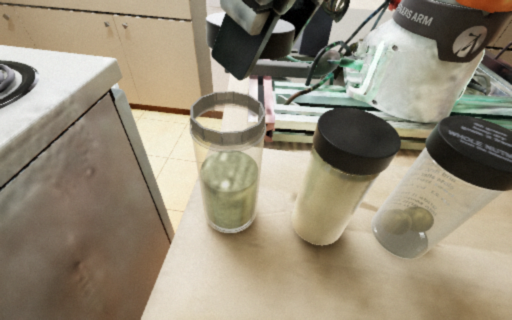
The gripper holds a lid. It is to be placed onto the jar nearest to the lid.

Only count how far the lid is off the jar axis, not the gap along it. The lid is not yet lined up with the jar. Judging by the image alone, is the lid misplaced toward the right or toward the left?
Toward the right
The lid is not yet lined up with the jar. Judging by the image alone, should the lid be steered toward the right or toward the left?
Toward the left
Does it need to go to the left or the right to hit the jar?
left
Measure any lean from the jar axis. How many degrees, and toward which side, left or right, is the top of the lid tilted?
2 degrees, right
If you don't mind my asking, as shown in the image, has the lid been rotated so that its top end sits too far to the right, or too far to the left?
Its top end sits 2° too far to the right.
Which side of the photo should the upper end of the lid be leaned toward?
The left.
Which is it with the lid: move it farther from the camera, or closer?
Move it closer to the camera, 28.1 mm.
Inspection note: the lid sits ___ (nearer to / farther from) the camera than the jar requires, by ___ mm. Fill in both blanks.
Farther from, 28.1 mm
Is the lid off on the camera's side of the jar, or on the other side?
the other side
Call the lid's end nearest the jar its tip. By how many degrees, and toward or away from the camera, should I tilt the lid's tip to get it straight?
5 degrees, away from the camera.
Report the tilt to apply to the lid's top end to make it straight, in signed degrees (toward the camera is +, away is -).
+5°
